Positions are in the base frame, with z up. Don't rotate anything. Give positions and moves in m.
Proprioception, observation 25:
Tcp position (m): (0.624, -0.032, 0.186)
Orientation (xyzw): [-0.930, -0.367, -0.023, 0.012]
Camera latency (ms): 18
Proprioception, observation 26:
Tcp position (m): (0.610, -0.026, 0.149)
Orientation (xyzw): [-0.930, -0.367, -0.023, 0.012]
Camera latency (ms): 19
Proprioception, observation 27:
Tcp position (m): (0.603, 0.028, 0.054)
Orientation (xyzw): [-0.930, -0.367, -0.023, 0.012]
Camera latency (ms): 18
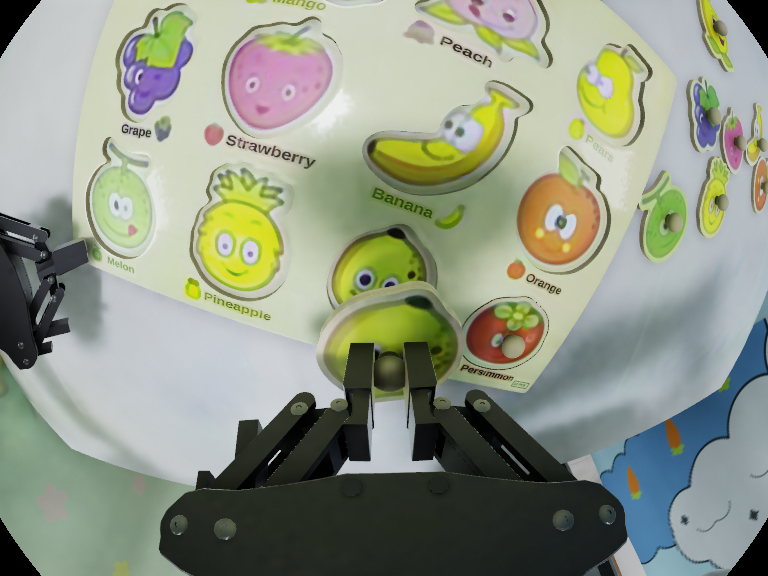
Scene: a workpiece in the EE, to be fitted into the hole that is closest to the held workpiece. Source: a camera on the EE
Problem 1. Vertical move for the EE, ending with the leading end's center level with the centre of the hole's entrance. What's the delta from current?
(0.000, 0.000, -0.042)

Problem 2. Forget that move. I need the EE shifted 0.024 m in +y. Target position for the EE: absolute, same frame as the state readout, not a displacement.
(0.603, 0.052, 0.054)

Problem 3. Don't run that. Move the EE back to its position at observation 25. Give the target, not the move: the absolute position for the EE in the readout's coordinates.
(0.624, -0.032, 0.186)
